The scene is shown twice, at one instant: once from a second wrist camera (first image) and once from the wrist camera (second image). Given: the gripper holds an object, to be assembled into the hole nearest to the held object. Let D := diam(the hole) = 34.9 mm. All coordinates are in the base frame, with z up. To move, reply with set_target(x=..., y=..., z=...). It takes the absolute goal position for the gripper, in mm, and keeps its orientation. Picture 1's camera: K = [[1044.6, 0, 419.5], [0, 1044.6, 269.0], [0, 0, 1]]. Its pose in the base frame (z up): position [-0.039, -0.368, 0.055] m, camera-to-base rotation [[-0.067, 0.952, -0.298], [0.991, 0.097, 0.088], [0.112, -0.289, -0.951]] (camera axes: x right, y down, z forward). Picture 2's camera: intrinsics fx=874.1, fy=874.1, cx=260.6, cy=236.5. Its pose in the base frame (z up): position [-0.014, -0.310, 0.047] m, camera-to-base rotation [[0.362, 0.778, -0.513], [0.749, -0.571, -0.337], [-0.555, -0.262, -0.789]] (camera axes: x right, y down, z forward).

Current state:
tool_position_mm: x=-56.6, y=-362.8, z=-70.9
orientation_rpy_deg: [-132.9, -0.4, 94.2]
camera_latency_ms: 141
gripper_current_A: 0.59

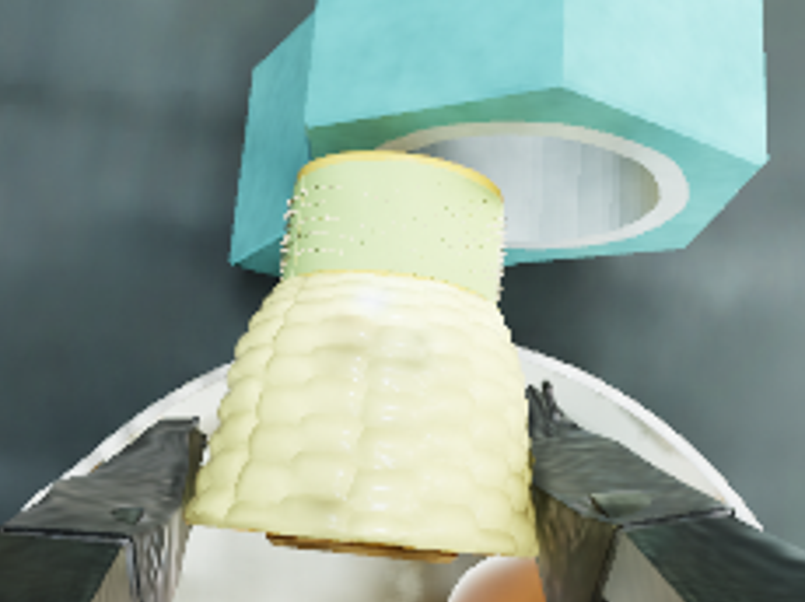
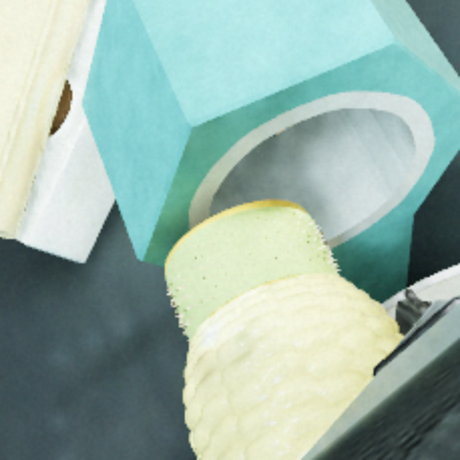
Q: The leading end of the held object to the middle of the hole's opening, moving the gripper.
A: set_target(x=-58.6, y=-348.0, z=-74.0)
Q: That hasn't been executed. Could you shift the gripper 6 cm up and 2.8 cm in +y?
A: set_target(x=-56.6, y=-334.8, z=-10.9)
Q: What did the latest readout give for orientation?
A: [-132.9, -0.4, 94.2]
